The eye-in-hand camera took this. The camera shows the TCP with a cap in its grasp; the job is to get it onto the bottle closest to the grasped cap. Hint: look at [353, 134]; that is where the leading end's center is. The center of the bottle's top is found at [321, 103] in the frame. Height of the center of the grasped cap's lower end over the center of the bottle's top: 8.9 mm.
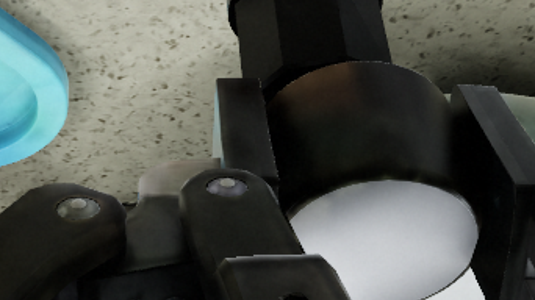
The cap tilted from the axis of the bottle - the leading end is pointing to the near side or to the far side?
Far side
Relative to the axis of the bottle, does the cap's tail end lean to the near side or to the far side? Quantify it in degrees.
Near side, 12.8 degrees
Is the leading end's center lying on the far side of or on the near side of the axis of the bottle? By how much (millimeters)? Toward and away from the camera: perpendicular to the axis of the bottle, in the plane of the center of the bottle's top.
Near side, 2.4 mm
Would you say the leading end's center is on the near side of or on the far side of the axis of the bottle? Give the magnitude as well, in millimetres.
Near side, 2.4 mm
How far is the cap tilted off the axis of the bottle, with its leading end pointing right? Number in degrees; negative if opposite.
0.2
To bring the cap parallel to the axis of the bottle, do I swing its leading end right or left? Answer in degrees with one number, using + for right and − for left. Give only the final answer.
-0.2
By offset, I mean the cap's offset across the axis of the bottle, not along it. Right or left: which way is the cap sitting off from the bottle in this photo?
right
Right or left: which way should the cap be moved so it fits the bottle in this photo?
left
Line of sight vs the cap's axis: 45.4 degrees
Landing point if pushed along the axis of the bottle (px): [345, 92]
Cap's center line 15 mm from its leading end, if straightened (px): [367, 212]
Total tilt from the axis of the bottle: 12.8 degrees
